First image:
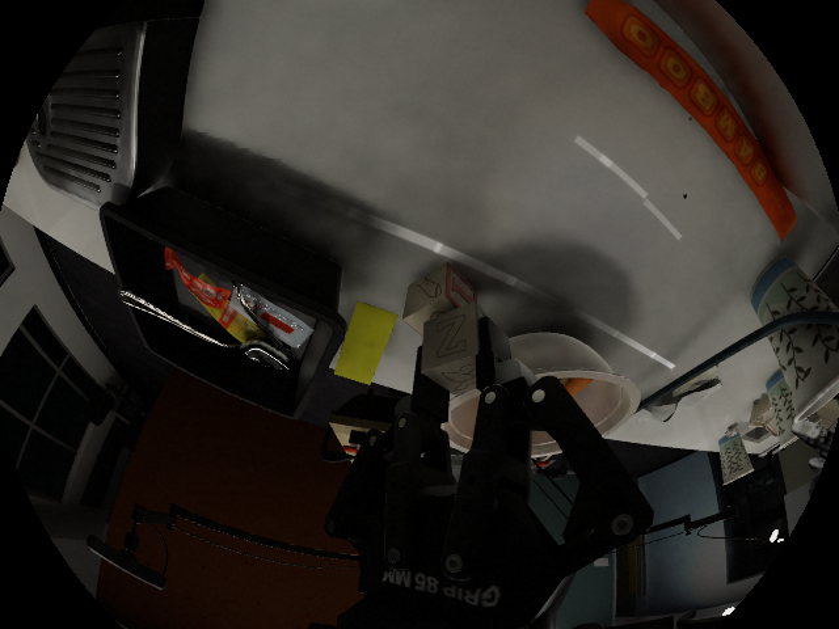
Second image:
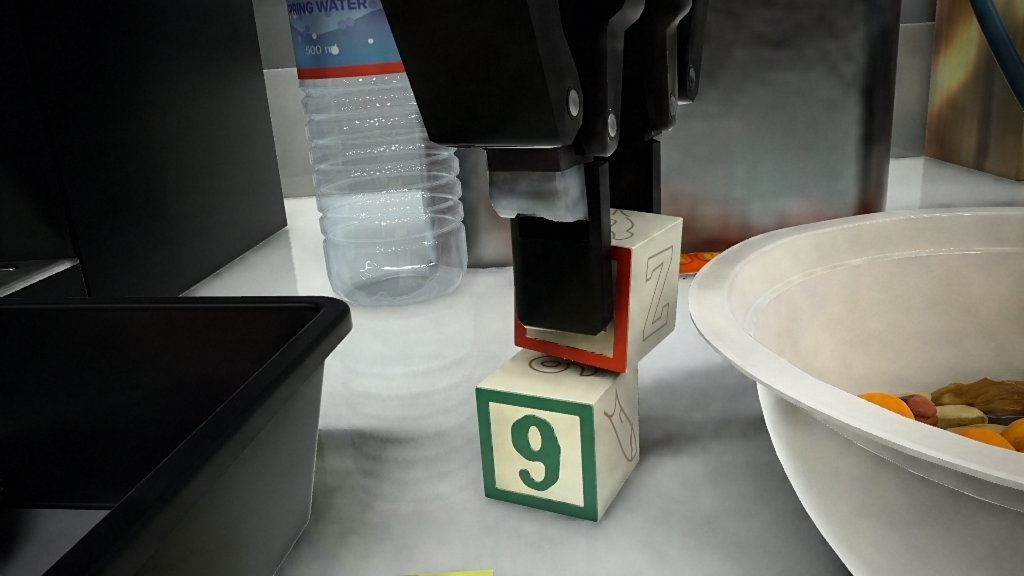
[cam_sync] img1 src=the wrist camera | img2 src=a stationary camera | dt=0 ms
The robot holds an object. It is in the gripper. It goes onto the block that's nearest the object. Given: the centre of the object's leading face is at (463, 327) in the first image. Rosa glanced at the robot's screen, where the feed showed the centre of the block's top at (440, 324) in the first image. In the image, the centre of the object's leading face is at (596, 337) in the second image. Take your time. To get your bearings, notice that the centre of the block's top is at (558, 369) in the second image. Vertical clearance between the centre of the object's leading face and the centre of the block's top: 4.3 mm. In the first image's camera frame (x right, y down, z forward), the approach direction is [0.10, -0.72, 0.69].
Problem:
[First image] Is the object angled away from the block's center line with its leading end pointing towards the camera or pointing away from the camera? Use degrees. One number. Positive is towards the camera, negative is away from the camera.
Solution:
4
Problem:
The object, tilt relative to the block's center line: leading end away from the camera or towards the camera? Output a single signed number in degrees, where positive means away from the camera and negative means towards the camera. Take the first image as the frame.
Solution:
-4
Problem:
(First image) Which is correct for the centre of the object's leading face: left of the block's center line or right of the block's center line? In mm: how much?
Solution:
12.5 mm right
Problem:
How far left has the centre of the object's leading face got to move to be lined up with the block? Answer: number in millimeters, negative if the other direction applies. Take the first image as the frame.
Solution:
12.5
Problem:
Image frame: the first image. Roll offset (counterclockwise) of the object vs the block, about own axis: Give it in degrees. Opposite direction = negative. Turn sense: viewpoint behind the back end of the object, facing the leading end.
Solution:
-5
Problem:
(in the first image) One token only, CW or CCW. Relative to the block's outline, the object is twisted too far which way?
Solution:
CW
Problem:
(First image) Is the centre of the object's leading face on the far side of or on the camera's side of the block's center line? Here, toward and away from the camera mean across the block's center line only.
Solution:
camera's side
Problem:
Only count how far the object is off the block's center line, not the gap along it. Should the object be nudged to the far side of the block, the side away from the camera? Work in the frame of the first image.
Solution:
Yes
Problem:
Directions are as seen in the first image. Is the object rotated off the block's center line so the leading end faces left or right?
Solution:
left
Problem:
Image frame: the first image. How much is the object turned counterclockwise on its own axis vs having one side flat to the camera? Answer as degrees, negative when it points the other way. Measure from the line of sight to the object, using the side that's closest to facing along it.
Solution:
29
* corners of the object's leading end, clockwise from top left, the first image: (423, 321), (475, 300), (501, 331), (453, 348)
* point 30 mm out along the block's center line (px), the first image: (436, 370)
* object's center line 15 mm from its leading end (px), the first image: (464, 351)
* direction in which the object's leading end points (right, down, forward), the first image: [0.06, -0.77, 0.64]
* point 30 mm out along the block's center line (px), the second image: (552, 248)
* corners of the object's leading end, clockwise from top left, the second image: (513, 346), (572, 307), (675, 329), (625, 374)
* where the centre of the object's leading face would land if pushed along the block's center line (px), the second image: (597, 354)
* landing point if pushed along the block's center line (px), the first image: (463, 321)
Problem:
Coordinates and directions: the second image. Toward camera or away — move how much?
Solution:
8.7 mm toward the camera.
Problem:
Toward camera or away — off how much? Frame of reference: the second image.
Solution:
8.7 mm away from the camera.
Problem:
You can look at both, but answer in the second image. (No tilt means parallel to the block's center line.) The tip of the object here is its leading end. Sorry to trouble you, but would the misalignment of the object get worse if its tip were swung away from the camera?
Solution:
Yes
